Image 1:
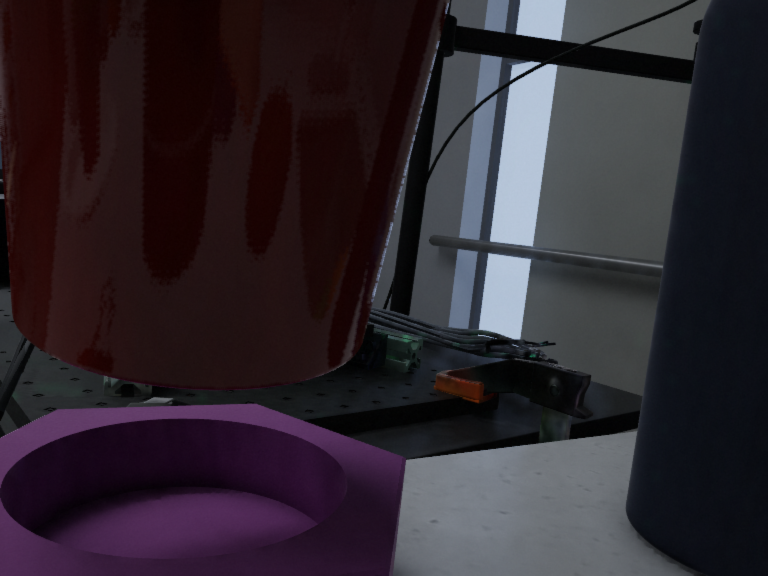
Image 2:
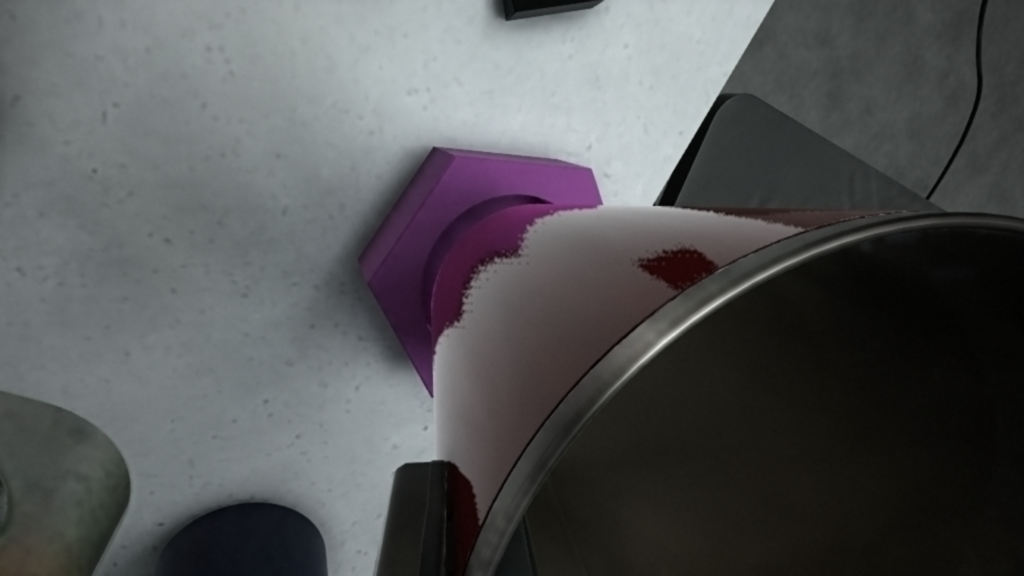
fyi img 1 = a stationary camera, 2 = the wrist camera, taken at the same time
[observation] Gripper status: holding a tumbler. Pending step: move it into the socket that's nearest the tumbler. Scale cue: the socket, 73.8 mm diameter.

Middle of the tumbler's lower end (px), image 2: (533, 306)
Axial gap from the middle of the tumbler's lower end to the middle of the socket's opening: 37.8 mm
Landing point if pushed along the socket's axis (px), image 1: (187, 487)
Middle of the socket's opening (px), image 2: (510, 285)

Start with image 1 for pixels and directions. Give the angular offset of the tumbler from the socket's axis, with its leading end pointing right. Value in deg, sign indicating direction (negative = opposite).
-1

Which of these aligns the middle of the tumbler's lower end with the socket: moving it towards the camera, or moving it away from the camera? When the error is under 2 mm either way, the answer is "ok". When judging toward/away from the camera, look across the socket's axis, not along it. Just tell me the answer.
Away
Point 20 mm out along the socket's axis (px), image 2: (529, 302)
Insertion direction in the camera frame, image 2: [-0.35, -0.32, 0.88]
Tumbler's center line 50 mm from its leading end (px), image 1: (226, 70)
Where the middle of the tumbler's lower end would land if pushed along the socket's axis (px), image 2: (496, 273)
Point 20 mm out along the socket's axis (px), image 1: (193, 387)
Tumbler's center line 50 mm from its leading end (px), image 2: (582, 354)

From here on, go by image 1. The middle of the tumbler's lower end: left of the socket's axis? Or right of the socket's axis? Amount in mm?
Right, 0.5 mm

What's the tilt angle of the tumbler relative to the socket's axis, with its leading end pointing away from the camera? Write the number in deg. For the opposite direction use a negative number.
11

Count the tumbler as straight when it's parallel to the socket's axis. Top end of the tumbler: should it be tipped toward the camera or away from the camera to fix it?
away
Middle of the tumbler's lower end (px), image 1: (200, 316)
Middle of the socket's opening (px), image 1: (186, 471)

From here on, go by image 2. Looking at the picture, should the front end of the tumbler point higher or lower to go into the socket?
higher

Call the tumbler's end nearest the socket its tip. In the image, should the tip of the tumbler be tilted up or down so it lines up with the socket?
up
